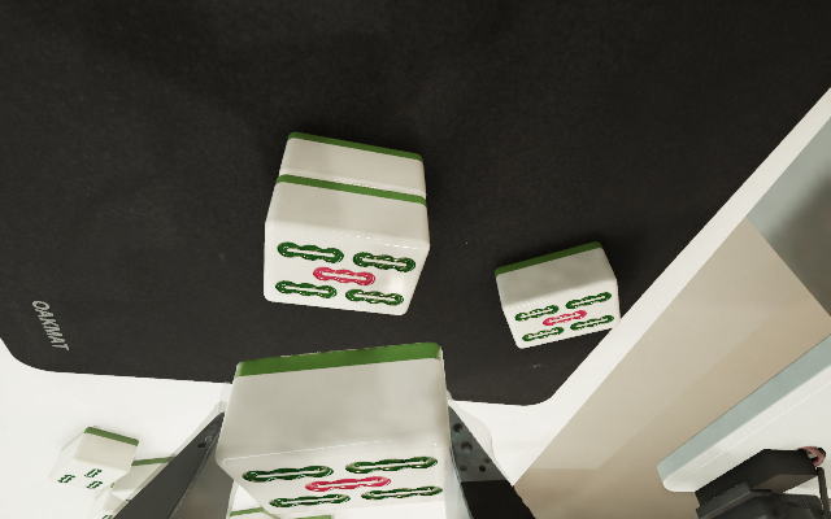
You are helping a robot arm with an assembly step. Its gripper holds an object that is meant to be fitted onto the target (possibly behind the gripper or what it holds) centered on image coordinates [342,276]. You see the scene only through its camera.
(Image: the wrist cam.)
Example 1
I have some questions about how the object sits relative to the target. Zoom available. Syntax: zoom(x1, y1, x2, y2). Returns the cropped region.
zoom(180, 69, 630, 519)
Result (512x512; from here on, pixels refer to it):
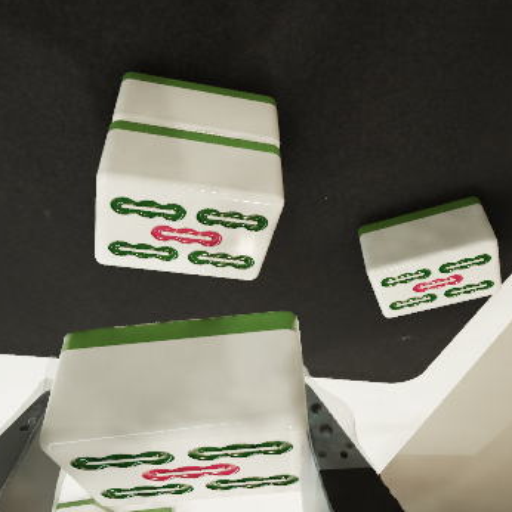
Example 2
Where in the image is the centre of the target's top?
(184, 236)
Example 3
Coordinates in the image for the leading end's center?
(195, 362)
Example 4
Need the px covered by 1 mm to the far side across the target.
2.6
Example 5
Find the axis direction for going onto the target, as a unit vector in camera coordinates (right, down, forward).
[-0.04, -0.72, 0.69]
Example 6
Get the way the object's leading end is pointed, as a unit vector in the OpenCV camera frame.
[-0.04, -0.72, 0.70]
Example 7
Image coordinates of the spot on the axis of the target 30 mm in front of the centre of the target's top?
(175, 341)
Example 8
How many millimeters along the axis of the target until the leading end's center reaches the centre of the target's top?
34.9 mm
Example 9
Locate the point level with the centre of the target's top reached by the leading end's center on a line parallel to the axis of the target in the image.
(202, 236)
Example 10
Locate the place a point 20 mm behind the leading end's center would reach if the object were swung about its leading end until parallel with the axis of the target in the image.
(190, 462)
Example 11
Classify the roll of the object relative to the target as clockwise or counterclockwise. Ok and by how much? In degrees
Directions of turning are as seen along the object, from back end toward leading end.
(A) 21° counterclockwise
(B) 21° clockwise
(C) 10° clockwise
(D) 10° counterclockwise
A
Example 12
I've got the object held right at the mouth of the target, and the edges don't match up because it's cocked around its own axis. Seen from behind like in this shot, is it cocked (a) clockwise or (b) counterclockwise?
b
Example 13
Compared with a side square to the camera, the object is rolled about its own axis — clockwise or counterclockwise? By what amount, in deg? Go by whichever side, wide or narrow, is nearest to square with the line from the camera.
counterclockwise, 13°
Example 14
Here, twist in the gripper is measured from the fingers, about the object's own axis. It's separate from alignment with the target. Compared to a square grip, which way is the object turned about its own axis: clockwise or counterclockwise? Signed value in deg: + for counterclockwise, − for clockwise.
8
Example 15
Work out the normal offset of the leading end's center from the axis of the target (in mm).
4.4 mm
